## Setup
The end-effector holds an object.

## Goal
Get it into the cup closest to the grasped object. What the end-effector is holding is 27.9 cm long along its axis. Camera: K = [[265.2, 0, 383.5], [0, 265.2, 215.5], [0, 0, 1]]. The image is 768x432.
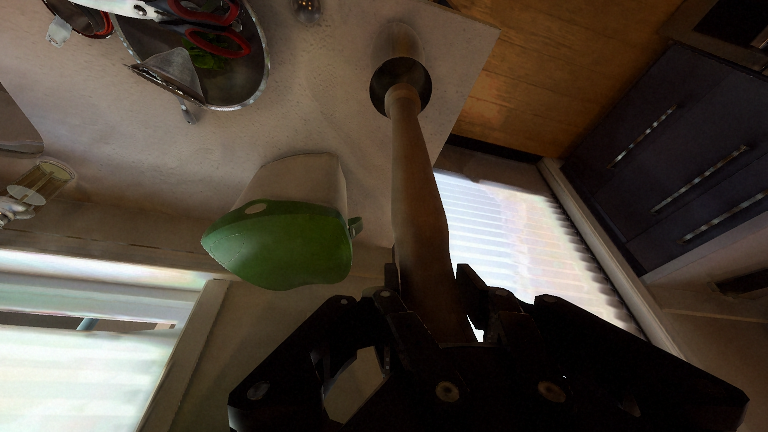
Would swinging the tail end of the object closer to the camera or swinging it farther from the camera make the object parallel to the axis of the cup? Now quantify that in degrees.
Closer, 1°

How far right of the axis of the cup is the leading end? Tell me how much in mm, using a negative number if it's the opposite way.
-0.4

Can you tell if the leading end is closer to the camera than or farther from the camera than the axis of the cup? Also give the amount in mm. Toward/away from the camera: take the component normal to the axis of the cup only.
Closer, 7.2 mm

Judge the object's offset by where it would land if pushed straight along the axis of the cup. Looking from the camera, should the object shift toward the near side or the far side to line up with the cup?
Far side

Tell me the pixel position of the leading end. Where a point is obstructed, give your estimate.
(401, 99)

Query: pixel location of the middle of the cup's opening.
(400, 90)

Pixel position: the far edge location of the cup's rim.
(404, 119)

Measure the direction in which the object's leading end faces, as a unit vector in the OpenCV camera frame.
[-0.02, -0.75, 0.66]

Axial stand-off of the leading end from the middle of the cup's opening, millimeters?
Can't tell exactly from this far: probably 33 to 72 mm. A closer look would help.
